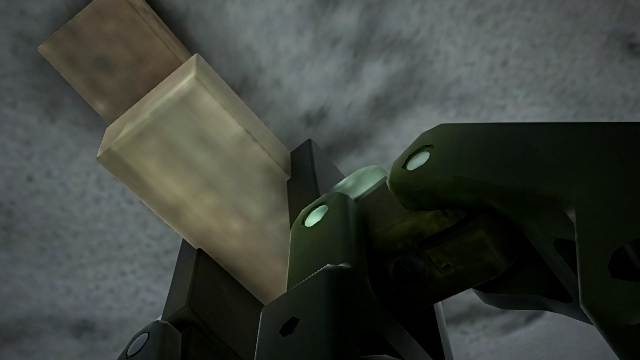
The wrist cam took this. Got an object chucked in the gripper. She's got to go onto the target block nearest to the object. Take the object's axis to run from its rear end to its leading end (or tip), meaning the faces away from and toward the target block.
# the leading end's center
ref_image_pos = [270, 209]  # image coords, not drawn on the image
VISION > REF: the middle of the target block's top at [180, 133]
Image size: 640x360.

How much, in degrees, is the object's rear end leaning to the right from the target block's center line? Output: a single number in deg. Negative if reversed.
4
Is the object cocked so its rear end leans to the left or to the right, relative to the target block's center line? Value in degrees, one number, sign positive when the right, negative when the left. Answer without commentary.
4
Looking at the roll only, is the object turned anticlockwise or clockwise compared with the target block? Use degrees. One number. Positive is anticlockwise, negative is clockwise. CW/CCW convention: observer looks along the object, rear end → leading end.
1
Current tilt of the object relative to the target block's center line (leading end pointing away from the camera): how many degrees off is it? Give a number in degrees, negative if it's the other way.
-4
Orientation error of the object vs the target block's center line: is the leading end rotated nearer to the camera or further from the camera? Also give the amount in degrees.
4° nearer
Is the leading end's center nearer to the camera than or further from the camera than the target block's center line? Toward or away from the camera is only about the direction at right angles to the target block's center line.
further
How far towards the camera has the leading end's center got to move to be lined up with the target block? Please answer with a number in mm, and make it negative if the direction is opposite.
4
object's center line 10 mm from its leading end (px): [273, 233]
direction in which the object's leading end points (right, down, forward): [-0.13, -0.47, 0.87]
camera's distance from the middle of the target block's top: 18.0 cm
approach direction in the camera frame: [-0.07, -0.40, 0.91]
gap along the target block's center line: 30 mm
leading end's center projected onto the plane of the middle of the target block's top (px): [269, 160]
